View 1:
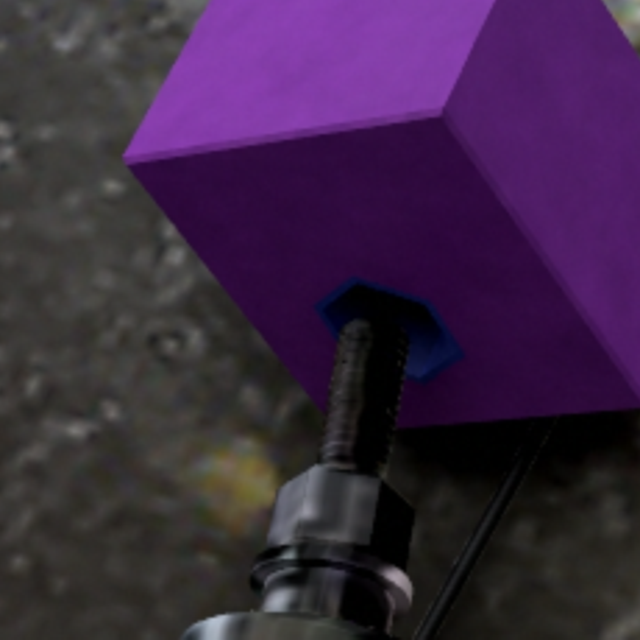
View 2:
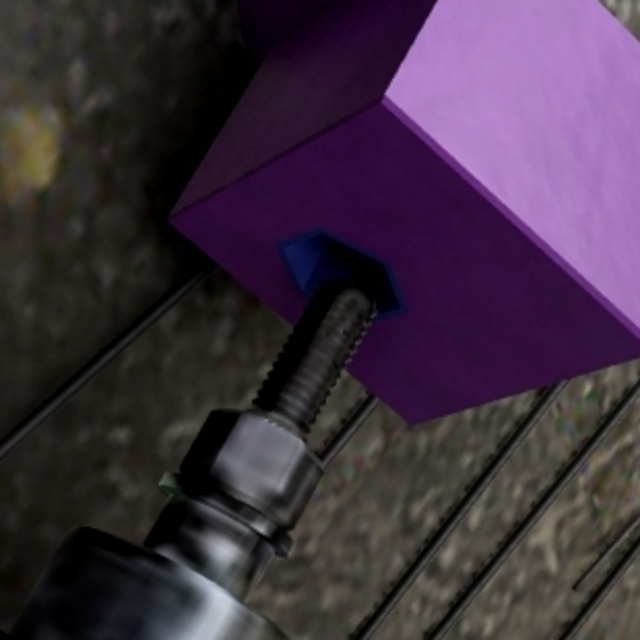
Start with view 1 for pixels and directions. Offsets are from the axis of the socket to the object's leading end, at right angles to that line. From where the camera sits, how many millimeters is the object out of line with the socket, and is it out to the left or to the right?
1.2 mm, to the left
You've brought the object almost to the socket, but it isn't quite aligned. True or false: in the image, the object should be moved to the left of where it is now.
False
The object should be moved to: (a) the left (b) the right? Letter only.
b
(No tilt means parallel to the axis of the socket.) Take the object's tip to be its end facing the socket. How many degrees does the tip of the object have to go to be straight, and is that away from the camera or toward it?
5°, away from the camera
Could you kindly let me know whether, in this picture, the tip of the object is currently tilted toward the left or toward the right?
The tip is tilted toward the left.
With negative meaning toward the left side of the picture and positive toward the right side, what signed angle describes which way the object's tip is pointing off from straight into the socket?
-14°
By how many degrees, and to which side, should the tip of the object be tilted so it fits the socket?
14° to the right
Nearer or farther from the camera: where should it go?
farther
